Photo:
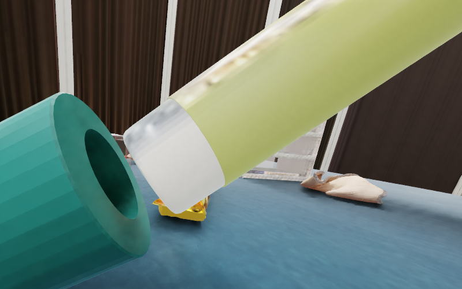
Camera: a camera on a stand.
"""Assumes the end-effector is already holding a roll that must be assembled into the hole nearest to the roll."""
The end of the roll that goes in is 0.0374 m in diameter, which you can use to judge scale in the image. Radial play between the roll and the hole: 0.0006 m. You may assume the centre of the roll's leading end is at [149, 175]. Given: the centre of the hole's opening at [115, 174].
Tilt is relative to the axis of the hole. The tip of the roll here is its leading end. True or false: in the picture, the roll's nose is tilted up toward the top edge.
False
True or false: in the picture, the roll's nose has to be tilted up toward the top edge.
True
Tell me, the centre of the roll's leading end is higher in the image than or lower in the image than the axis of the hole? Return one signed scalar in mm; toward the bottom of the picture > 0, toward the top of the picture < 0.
6
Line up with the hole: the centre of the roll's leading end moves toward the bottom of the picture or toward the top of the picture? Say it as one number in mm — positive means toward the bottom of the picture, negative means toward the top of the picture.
-6
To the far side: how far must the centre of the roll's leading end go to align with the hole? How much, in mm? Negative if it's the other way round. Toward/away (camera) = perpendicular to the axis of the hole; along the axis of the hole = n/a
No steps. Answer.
5
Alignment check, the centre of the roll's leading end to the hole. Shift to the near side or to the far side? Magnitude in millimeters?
Far side, 5 mm
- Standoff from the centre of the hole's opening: 13 mm
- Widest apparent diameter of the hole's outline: 100 px
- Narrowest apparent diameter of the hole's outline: 30 px
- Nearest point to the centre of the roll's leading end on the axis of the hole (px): [145, 161]
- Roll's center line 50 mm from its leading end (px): [265, 97]
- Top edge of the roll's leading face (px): [122, 135]
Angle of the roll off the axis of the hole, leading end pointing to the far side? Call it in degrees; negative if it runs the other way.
-2
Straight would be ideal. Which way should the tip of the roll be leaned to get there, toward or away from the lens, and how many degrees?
Away from the lens, 2°
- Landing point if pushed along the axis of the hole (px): [118, 189]
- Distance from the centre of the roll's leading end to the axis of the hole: 8 mm
